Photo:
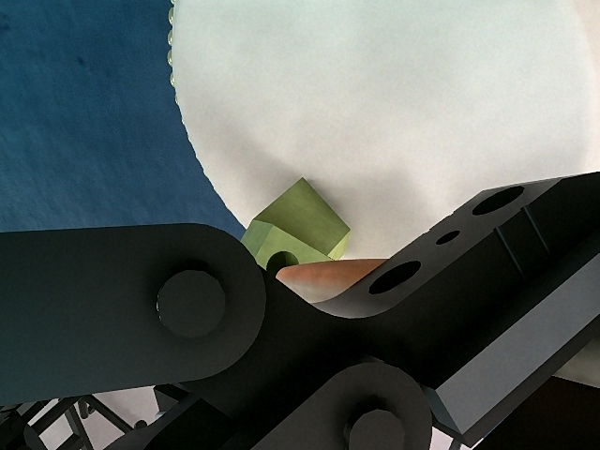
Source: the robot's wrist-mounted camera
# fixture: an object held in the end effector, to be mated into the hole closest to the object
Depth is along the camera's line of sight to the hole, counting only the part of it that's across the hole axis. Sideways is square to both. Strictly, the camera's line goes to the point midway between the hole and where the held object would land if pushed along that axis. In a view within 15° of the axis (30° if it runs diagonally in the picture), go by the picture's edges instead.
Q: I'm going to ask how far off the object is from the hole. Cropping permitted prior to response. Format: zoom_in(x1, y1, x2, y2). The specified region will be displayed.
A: zoom_in(210, 230, 330, 350)
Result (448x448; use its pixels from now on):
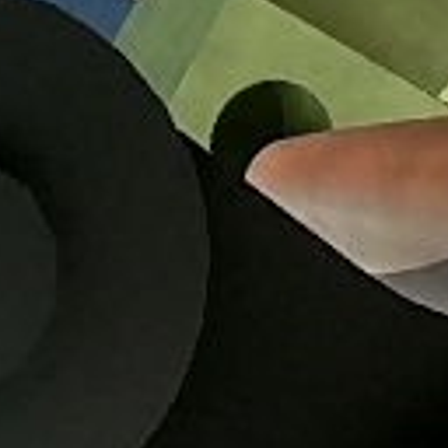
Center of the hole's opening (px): (272, 144)
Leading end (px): (286, 189)
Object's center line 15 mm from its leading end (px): (341, 196)
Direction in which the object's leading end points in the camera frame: [-0.33, 0.05, 0.94]
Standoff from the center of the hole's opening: 12.2 mm
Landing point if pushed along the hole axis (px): (250, 169)
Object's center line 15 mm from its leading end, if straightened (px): (337, 217)
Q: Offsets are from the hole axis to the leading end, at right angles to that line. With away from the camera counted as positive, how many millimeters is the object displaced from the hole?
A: -0.8 mm
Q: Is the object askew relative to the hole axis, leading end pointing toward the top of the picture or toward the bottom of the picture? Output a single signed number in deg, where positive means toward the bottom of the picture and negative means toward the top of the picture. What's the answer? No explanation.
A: 6.4
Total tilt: 6.6 degrees
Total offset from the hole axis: 3.3 mm
